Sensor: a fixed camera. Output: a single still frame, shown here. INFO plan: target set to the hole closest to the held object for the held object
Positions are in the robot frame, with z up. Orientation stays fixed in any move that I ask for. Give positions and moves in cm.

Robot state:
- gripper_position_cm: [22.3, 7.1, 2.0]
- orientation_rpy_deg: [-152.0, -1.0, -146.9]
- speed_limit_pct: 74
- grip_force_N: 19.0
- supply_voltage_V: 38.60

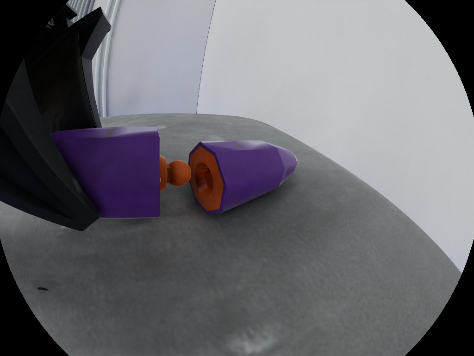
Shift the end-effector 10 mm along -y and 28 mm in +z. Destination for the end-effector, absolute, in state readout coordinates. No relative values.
[22.3, 6.1, 4.8]
